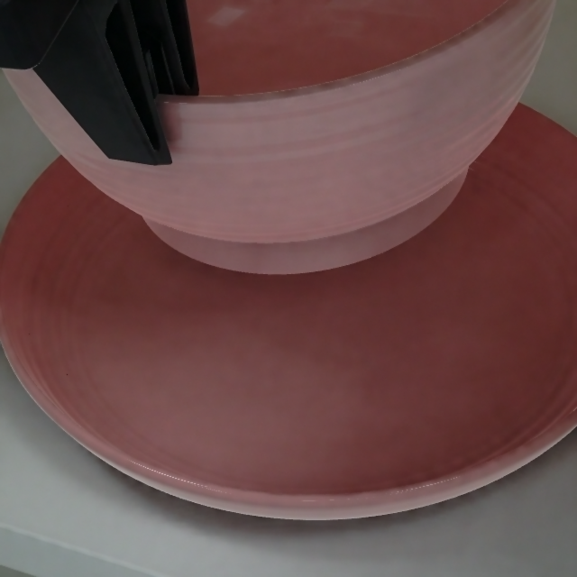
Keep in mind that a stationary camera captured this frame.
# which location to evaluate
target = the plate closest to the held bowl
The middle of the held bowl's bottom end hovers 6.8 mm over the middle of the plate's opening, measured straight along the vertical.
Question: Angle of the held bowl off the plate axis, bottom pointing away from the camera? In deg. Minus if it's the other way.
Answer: -1
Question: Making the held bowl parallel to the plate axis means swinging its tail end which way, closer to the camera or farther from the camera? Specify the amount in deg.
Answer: closer, 1 degree
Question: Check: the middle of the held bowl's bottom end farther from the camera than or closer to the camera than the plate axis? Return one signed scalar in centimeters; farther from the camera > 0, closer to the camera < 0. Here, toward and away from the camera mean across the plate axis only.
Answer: +2.88
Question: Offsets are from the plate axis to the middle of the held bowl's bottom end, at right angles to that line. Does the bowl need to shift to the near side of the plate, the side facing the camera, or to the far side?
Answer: near
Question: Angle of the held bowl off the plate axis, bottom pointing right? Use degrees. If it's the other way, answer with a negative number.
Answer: +5
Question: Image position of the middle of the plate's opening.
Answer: (320, 252)
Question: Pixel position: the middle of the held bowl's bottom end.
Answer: (301, 164)
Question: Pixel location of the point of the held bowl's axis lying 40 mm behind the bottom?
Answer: (282, 42)
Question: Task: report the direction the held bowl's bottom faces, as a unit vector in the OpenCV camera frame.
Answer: [0.12, 0.74, 0.66]
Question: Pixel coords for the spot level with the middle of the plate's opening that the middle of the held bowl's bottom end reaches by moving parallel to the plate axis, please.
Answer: (301, 184)
